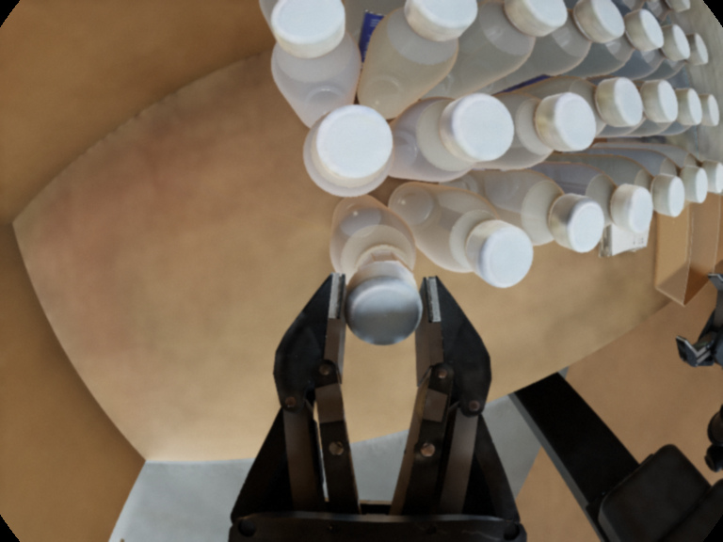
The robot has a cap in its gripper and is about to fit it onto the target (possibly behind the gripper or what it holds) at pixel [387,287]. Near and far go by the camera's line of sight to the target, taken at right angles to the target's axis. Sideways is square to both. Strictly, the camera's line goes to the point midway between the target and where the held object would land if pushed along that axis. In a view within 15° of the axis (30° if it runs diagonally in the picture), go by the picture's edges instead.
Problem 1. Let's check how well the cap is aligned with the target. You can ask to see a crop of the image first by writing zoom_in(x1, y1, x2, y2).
zoom_in(300, 220, 430, 350)
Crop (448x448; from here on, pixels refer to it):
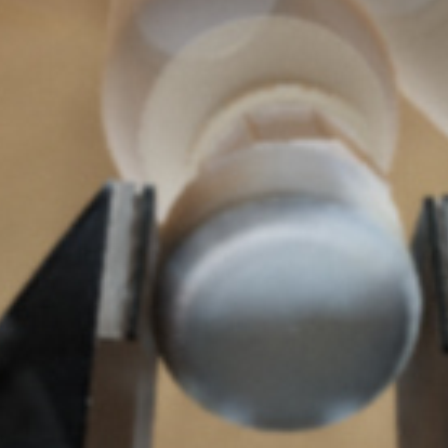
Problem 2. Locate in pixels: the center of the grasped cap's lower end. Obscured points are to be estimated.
[281, 259]
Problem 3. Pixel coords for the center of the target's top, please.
[299, 230]
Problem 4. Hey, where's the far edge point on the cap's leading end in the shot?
[320, 358]
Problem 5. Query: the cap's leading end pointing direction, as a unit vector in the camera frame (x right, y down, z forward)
[0.02, -0.37, 0.93]
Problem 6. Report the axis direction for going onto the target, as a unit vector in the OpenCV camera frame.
[-0.08, -0.32, 0.94]
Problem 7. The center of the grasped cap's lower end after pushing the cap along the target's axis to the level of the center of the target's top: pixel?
[276, 245]
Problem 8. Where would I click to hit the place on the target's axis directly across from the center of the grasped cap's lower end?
[304, 243]
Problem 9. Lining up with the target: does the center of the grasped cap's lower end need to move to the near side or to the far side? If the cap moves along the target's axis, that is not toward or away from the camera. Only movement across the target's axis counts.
near side
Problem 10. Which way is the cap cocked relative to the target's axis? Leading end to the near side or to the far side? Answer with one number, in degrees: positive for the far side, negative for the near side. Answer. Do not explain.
-1
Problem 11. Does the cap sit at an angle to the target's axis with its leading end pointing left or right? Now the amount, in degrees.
right, 6°
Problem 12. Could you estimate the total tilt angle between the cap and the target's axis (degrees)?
6°
